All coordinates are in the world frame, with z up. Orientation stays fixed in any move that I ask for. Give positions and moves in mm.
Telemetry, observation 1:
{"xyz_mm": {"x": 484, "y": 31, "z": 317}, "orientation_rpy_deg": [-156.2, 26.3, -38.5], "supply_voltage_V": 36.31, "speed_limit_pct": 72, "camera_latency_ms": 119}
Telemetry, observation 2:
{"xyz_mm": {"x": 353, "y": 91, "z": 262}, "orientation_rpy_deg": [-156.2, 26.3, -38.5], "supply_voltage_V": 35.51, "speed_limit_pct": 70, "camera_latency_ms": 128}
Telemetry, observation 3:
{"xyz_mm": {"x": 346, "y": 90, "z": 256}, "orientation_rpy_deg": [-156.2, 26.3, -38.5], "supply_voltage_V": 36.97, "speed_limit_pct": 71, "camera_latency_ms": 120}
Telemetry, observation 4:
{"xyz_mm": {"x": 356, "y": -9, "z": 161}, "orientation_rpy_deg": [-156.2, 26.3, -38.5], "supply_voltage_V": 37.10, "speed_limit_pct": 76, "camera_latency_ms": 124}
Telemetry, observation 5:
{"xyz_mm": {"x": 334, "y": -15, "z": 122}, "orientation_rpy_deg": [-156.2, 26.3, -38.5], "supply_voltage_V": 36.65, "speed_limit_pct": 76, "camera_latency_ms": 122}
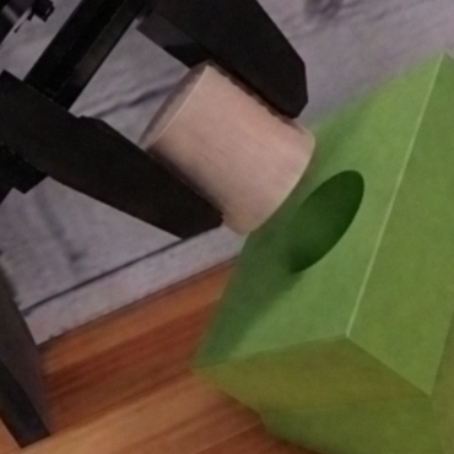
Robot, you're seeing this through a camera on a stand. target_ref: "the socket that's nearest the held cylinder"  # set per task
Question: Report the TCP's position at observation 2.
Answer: {"x": 353, "y": 91, "z": 262}
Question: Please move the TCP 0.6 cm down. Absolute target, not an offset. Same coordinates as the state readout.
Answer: {"x": 334, "y": -15, "z": 116}
